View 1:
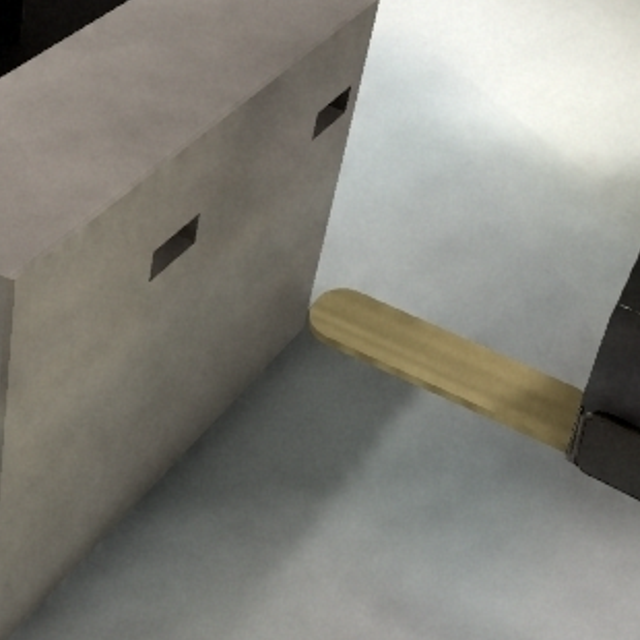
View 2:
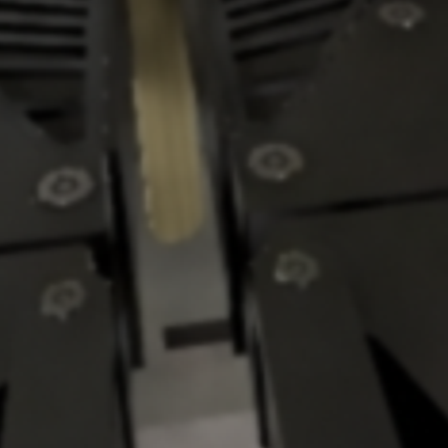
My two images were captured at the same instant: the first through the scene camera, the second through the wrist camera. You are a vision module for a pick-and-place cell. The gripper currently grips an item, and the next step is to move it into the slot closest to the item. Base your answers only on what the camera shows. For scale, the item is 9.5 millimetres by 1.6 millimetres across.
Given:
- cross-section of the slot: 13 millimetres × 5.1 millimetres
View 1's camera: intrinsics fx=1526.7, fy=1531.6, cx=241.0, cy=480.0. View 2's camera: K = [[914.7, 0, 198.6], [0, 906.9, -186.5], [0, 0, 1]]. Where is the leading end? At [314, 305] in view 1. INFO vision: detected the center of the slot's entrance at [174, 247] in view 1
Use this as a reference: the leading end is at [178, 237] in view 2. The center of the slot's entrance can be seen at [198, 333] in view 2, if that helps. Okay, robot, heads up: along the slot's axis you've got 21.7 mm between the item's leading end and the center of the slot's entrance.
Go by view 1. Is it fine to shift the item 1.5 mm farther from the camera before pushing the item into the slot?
No. That move goes the wrong way. Twist the item 14.5° clockwise, as seen from its rear end. Shift the item 1.5 mm closer to the camera. Then slide it straight in.
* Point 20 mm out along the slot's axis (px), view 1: [299, 303]
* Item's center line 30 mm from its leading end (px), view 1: [512, 393]
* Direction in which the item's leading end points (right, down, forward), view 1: [-0.86, -0.42, 0.28]
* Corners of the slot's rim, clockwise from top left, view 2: [162, 327], [231, 317], [235, 340], [163, 350]
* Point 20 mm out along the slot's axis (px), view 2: [188, 245]
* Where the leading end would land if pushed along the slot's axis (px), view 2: [189, 333]
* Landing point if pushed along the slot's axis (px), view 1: [179, 244]
